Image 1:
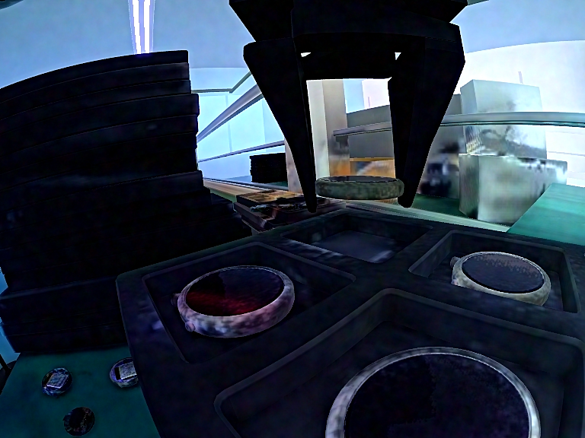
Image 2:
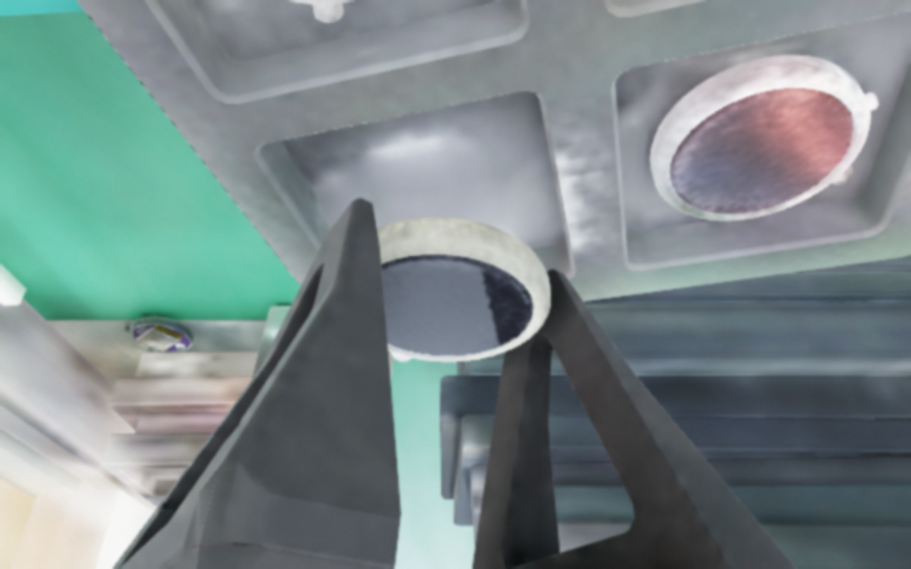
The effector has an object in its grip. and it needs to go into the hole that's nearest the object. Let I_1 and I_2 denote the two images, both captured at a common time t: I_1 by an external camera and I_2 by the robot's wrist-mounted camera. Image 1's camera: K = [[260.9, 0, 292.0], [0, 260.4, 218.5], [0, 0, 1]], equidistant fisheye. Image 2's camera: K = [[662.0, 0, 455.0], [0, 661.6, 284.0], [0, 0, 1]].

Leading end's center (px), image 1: [359, 194]
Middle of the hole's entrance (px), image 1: [358, 230]
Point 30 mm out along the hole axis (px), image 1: [356, 175]
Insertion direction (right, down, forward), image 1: [0.08, 0.97, 0.24]
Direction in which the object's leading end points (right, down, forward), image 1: [0.04, 0.97, 0.24]
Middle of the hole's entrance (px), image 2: [432, 221]
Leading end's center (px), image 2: [443, 281]
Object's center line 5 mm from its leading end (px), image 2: [442, 300]
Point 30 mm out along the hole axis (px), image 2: [430, 329]
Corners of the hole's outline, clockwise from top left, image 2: [248, 147], [540, 87], [575, 279], [361, 310]
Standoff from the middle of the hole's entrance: 2.1 cm
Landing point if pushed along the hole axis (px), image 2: [443, 209]
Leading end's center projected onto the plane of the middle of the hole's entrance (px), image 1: [359, 233]
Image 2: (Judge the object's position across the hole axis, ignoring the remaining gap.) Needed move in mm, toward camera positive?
-5 mm
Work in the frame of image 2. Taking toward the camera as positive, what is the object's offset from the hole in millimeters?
5 mm
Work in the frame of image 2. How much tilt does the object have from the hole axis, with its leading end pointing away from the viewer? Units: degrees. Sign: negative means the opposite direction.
0.9
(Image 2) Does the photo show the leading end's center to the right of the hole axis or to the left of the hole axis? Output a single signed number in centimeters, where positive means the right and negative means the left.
0.3
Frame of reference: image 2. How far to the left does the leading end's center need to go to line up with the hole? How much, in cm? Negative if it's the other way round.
0.3
